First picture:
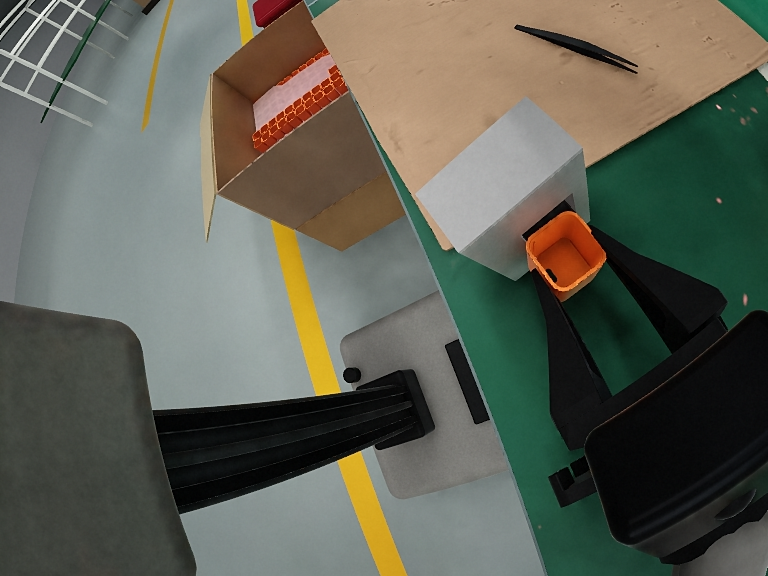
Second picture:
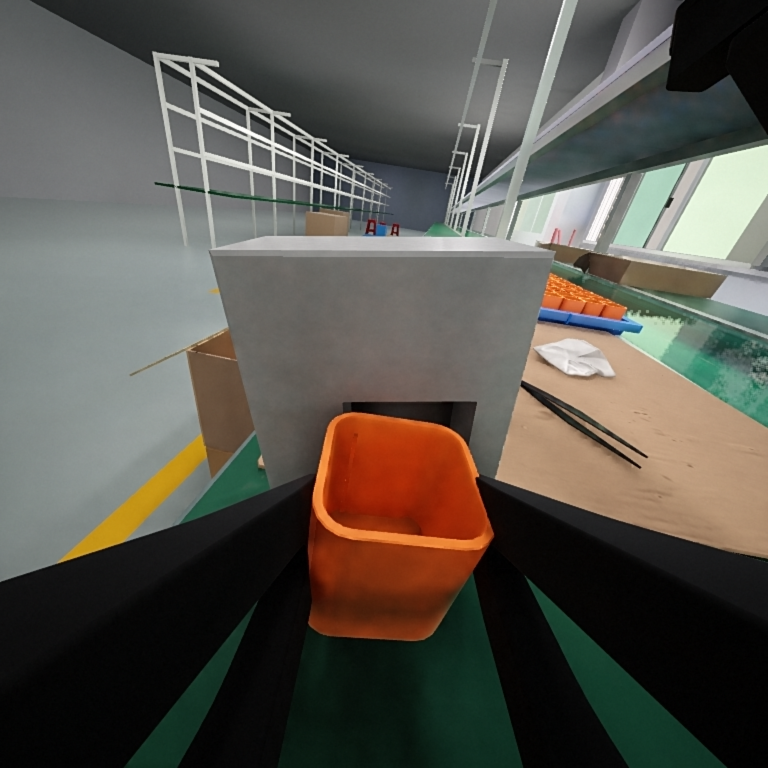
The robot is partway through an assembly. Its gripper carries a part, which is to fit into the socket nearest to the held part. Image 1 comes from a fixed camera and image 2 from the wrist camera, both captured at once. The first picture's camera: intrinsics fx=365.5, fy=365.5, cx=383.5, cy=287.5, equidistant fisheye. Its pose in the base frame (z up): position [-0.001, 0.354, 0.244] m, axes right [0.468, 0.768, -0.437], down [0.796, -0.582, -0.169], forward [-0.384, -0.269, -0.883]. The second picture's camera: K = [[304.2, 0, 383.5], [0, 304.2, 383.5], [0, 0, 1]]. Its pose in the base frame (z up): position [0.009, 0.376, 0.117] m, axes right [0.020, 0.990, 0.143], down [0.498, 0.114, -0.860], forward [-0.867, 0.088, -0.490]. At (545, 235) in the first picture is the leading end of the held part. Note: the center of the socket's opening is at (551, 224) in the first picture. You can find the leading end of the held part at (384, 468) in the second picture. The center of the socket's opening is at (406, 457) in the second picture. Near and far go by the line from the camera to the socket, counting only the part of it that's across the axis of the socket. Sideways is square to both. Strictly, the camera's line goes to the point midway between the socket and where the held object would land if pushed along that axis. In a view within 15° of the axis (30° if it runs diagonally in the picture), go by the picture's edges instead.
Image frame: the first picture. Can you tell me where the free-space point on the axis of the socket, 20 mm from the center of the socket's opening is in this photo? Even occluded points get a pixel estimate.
(575, 254)
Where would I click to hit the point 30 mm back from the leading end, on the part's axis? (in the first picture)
(580, 281)
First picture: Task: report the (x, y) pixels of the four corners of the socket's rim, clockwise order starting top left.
(520, 236), (572, 192), (576, 214), (532, 250)
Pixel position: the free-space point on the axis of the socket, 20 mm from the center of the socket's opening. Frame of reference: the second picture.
(414, 522)
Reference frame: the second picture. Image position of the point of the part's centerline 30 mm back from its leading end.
(388, 589)
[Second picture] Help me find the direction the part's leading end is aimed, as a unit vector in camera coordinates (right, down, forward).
[-0.02, -0.49, 0.87]
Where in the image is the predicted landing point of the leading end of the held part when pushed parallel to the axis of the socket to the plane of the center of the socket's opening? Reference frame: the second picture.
(383, 462)
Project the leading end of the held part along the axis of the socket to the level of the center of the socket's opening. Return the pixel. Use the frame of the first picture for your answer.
(542, 232)
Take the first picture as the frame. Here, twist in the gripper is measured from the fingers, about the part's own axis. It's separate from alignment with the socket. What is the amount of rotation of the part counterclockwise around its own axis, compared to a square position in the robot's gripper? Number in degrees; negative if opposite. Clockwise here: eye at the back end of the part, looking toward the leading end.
-11
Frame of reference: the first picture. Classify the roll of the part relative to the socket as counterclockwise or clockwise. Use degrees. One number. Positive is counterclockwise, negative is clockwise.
-11
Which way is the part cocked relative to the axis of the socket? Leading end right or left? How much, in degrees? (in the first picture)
0°
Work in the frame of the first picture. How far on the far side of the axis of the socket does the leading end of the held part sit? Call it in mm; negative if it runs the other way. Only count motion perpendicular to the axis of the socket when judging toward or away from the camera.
1.6
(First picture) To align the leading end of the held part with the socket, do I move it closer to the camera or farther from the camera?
closer
